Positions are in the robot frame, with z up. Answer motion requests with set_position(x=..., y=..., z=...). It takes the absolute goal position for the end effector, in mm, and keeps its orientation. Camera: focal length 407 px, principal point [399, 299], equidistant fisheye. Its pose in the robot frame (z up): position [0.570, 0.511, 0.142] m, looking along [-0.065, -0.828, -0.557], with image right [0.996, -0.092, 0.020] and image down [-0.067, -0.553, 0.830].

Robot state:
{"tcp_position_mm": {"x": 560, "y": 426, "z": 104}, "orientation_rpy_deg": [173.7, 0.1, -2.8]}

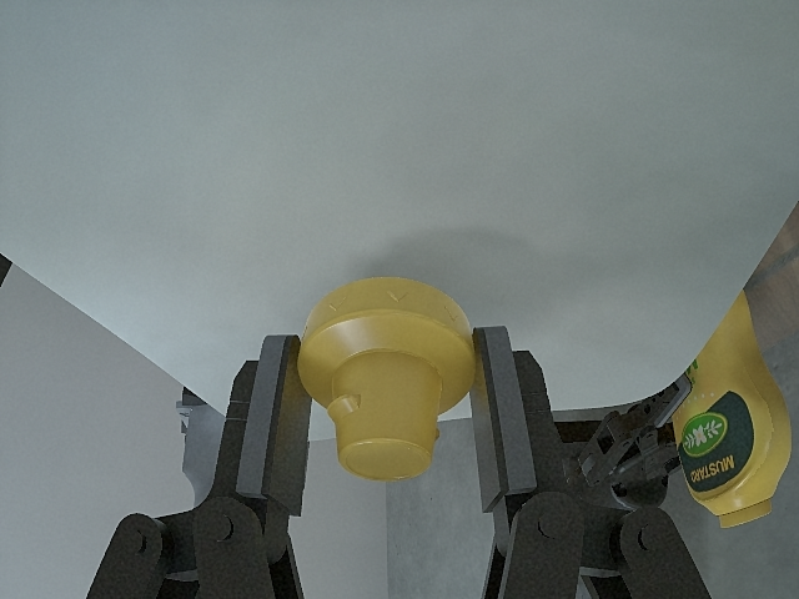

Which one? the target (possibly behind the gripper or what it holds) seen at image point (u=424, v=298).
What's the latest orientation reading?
[173.7, 0.1, -2.8]

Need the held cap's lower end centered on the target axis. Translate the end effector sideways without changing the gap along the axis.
set_position(x=570, y=427, z=104)

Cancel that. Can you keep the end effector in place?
set_position(x=560, y=426, z=104)
